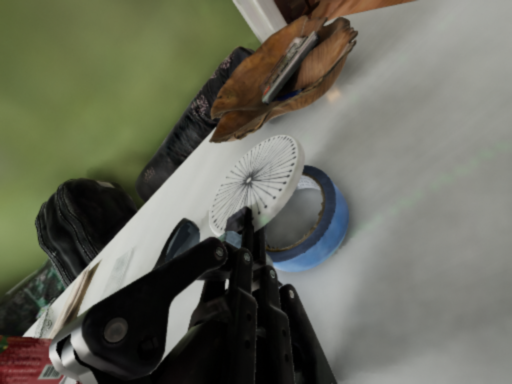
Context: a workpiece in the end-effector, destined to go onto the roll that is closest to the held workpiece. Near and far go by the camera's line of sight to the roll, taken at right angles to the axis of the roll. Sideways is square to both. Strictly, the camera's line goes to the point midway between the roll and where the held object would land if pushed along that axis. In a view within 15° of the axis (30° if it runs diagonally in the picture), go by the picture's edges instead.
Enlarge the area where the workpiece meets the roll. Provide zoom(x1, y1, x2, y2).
zoom(170, 110, 410, 350)
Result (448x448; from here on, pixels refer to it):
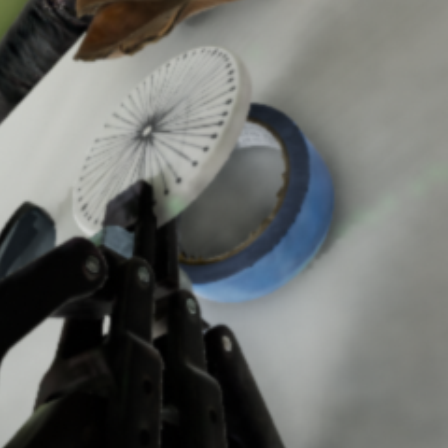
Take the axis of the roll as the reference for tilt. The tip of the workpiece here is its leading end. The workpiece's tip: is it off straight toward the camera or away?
Toward, by 7°.
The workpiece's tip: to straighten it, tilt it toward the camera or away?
Away, by 7°.
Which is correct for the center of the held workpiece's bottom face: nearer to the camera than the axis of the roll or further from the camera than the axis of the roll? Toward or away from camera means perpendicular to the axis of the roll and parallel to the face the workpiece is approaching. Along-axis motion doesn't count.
further
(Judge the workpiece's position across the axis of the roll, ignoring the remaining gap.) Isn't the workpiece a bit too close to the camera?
No
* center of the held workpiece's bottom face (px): (157, 141)
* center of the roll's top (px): (209, 184)
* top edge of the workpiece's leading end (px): (229, 56)
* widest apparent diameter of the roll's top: 203 px
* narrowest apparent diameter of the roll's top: 148 px
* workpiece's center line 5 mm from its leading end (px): (150, 135)
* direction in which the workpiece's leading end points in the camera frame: [0.67, 0.56, 0.49]
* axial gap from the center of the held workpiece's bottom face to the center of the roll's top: 26.8 mm
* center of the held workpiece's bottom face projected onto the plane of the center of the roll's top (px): (191, 169)
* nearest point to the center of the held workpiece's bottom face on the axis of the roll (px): (175, 155)
